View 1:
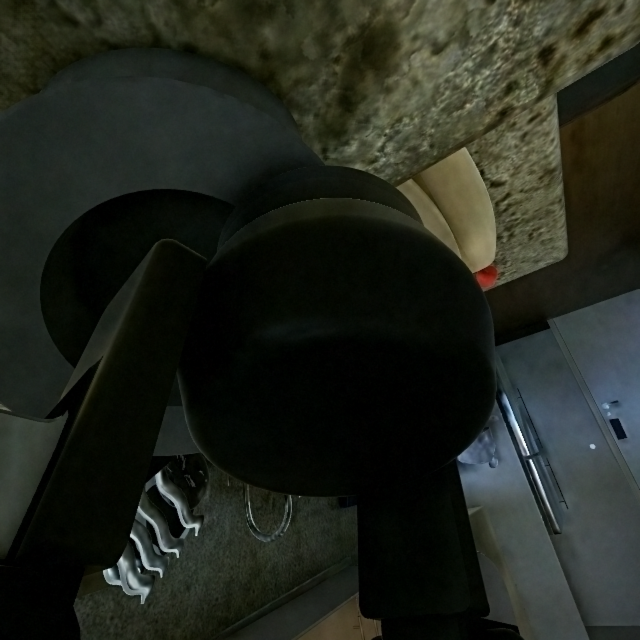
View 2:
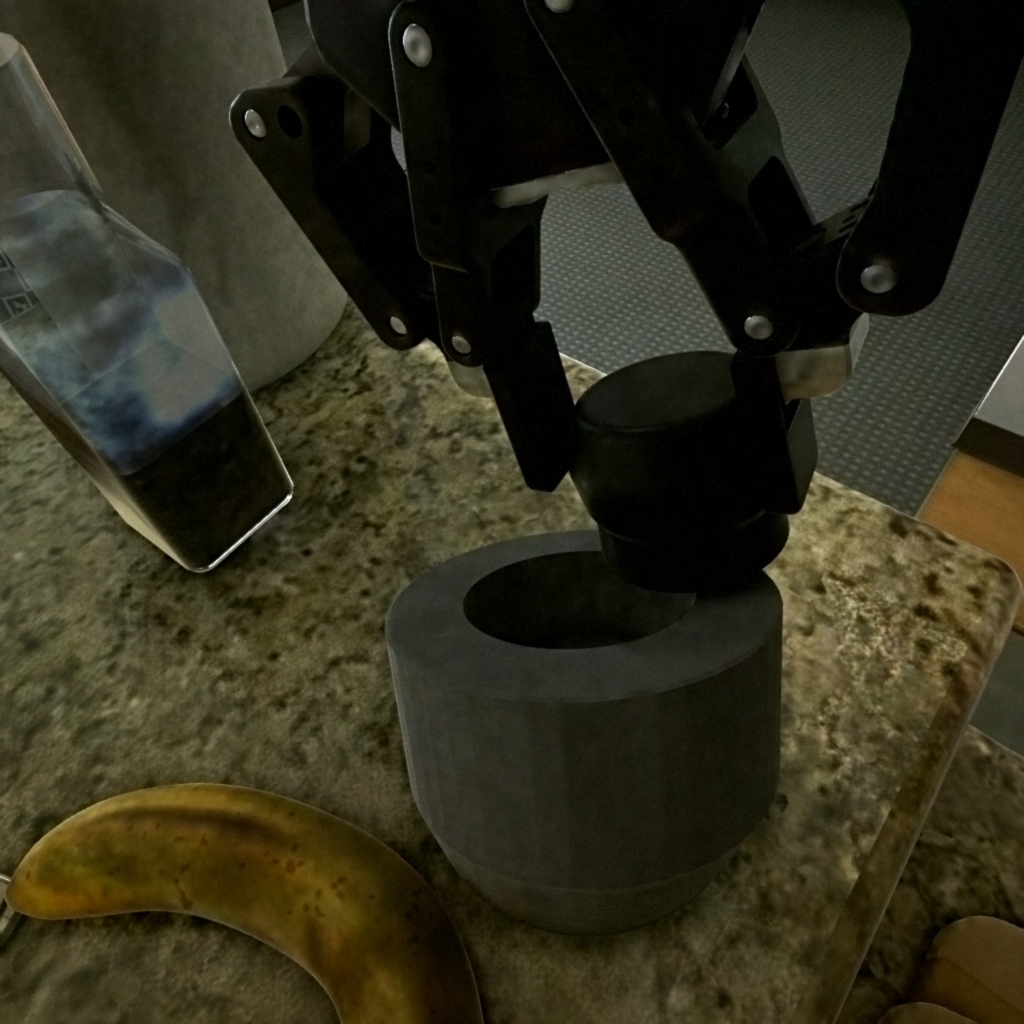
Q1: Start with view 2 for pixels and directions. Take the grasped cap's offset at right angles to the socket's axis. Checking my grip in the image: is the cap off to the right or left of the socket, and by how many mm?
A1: Right, 29.4 mm
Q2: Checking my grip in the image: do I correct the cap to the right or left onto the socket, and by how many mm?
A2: Left, 29.4 mm
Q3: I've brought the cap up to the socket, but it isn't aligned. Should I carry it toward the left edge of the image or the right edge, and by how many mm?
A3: The left edge, 29.4 mm
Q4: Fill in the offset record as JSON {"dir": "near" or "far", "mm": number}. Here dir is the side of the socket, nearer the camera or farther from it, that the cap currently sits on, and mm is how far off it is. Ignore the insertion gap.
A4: {"dir": "far", "mm": 17.6}
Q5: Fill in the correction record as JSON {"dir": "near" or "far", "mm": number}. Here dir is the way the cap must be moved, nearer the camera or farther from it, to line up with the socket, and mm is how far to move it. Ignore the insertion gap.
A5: {"dir": "near", "mm": 17.6}
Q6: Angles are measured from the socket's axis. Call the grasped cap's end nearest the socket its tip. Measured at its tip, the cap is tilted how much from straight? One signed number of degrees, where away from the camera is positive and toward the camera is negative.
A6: +14.6°
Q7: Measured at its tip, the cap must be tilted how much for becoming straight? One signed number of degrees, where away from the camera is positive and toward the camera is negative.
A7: -14.6°
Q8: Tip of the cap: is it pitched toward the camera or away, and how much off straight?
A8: Away, 14.6°
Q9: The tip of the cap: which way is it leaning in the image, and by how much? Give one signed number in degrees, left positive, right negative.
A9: -8.8°
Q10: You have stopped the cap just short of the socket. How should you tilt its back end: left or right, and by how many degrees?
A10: Right, 8.8°
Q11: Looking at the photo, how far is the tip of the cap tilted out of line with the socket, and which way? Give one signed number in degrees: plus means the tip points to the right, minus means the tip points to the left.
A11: 8.8°
